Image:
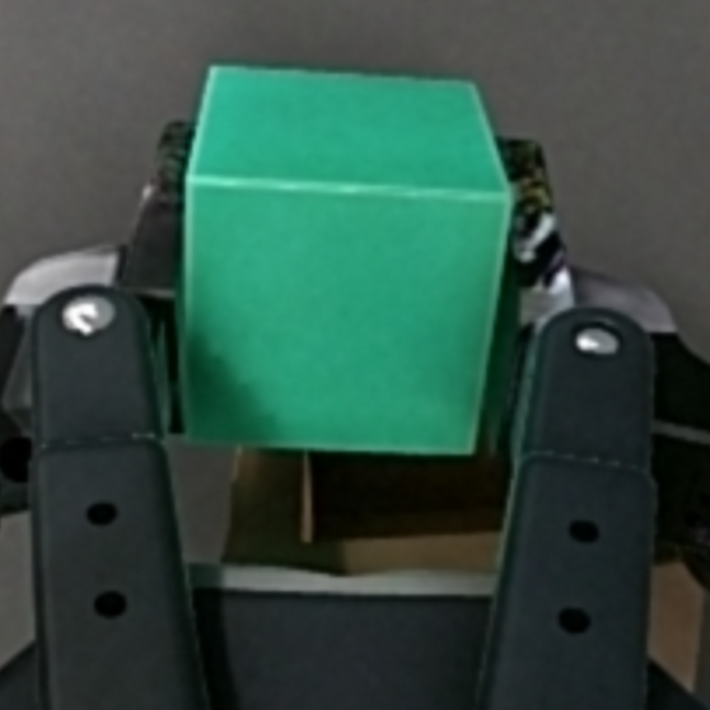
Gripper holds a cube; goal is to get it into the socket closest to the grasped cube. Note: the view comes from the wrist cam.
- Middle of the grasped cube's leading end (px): x=327, y=370
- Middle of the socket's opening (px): x=435, y=468
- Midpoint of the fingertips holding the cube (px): x=339, y=183
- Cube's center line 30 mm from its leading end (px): x=343, y=161
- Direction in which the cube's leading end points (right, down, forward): [-0.10, 0.89, 0.44]
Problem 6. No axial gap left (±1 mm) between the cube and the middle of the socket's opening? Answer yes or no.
No
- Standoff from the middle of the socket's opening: 14.9 mm
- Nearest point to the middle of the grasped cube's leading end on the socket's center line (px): x=434, y=368
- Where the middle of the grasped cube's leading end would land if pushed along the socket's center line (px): x=332, y=470
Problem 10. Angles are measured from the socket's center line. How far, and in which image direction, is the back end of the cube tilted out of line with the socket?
6.5° to the right
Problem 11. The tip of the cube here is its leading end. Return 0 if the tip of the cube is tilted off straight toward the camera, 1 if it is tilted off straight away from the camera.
1
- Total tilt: 12.5 deg
